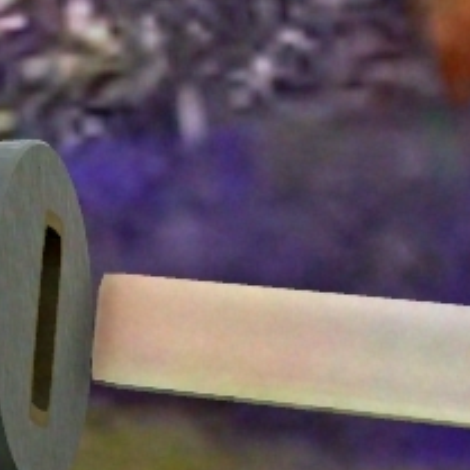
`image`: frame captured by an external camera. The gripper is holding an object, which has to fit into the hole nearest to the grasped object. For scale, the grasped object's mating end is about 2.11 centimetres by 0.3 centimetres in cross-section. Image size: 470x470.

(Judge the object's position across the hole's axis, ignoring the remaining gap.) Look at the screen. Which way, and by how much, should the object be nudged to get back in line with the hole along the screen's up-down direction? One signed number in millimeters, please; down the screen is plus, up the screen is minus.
-1.3 mm
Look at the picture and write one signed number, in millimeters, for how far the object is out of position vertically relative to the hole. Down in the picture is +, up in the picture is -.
+1.3 mm
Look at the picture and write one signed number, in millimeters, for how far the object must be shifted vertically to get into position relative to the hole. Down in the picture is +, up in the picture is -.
-1.3 mm
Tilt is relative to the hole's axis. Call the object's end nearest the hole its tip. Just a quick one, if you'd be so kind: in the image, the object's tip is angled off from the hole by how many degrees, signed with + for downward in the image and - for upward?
-6°
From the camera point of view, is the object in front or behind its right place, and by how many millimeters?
Behind, 20.9 mm
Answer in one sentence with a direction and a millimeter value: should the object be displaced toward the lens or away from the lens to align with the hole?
It should be displaced 20.9 mm toward the lens.
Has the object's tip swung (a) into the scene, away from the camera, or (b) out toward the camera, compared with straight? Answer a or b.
b
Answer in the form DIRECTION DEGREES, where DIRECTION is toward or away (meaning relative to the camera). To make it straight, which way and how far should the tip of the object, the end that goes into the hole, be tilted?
away 9
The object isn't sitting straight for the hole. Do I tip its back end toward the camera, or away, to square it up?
Toward
